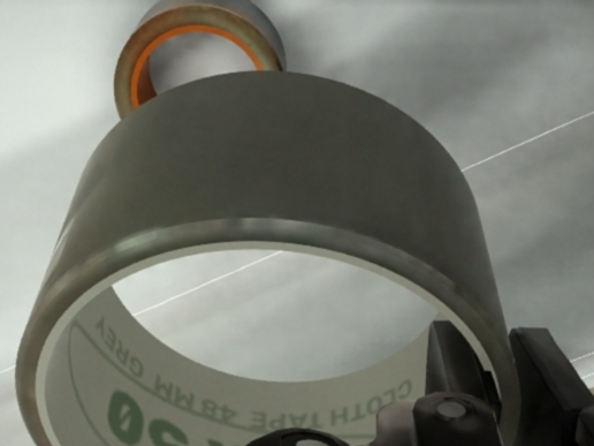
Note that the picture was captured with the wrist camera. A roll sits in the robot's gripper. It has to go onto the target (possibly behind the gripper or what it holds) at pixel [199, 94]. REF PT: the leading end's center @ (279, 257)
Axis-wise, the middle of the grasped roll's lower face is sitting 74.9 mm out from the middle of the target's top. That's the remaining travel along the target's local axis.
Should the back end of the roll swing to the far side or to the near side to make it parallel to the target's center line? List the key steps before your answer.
If it were straight, the roll would be seen about 28° from end-on
It's seen about 37° from end-on
Its back end leans 37 - 28 = 9° to the far side, so its leading end points to the near side
=> Near side
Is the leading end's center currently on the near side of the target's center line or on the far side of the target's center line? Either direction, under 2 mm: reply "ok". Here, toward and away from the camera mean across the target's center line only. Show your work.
Leading end at (279, 257), target at (199, 94)
Gap along the axis ≈ 74.9 mm
Pushed straight on, it lands at (283, 133)
Its miss has a component of 23.4 px to the far side
Scale that way ≈ 3.43 px/mm
Offset = 23.4 / 3.43 = 6.8 mm
=> Far side
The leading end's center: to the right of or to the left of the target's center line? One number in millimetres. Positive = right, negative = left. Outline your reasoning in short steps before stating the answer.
Leading end at (279, 257), target at (199, 94)
Gap along the axis ≈ 74.9 mm
Pushed straight on, it lands at (283, 133)
Its miss has a component of 89.0 px right
Scale that way ≈ 3.57 px/mm
Offset = 89.0 / 3.57 = 24.9 mm
=> 24.9
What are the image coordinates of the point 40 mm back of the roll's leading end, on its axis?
(272, 392)
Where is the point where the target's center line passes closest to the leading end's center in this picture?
(166, 209)
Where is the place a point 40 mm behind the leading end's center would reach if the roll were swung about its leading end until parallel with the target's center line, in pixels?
(275, 364)
